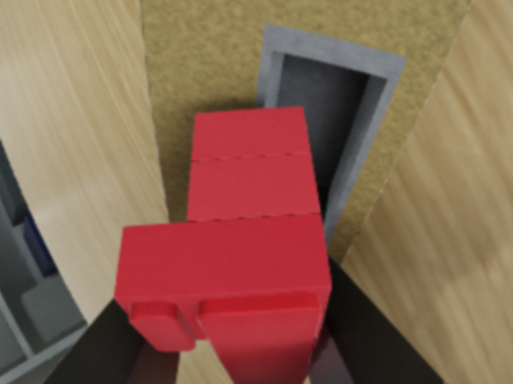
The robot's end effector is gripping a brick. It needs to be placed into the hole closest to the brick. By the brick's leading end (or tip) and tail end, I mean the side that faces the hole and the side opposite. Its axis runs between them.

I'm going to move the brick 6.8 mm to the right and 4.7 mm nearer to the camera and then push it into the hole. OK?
Not yet. Swing the brick's tail end 15.6° to the left, pivoting on its leading end. Roll it 7.8° clockwise, as seen from its tail end. Then make that move, and guide it straight in.

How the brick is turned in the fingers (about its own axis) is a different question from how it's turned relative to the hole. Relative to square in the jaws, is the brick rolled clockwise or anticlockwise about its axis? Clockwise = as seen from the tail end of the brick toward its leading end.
Anticlockwise

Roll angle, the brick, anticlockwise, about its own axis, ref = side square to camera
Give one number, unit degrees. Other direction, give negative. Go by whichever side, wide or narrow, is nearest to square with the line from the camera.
1.3

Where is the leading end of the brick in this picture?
x=257, y=204

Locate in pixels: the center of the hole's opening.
x=302, y=169

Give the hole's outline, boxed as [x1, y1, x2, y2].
[249, 50, 387, 245]

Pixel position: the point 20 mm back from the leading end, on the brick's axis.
x=262, y=301

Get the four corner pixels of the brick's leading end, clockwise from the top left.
x=195, y=113, x=302, y=105, x=295, y=260, x=229, y=265

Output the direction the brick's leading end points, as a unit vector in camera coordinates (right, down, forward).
[-0.07, -0.83, 0.55]

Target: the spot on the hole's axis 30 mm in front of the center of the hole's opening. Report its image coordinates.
x=270, y=313

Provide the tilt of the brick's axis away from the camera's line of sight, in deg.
53.9

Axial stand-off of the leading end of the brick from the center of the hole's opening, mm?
7.4 mm

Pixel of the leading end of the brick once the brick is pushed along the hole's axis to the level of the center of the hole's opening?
x=265, y=176

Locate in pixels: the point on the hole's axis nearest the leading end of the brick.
x=296, y=199
